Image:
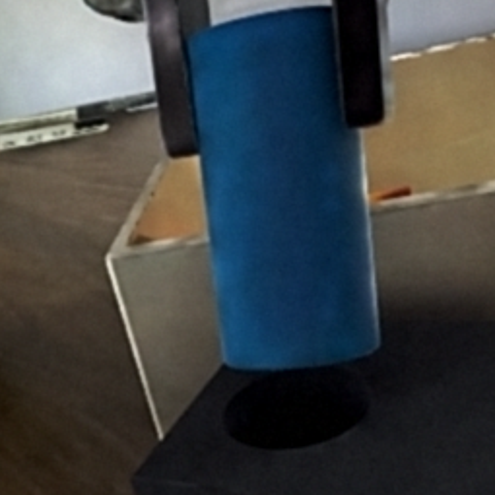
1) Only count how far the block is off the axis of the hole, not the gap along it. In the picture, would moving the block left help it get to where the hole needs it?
Yes
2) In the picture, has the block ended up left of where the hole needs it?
No
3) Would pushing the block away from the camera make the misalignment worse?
No
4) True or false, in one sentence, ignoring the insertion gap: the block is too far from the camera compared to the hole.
False, it is not too far from the camera.
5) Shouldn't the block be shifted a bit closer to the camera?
No
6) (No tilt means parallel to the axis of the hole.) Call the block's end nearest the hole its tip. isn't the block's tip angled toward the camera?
yes
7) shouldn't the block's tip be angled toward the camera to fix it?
no
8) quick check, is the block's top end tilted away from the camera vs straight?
yes
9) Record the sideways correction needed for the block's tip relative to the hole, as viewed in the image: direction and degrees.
Right, 6°
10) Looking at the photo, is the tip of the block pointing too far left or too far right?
It's pointing too far left.
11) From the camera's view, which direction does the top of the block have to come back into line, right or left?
Left
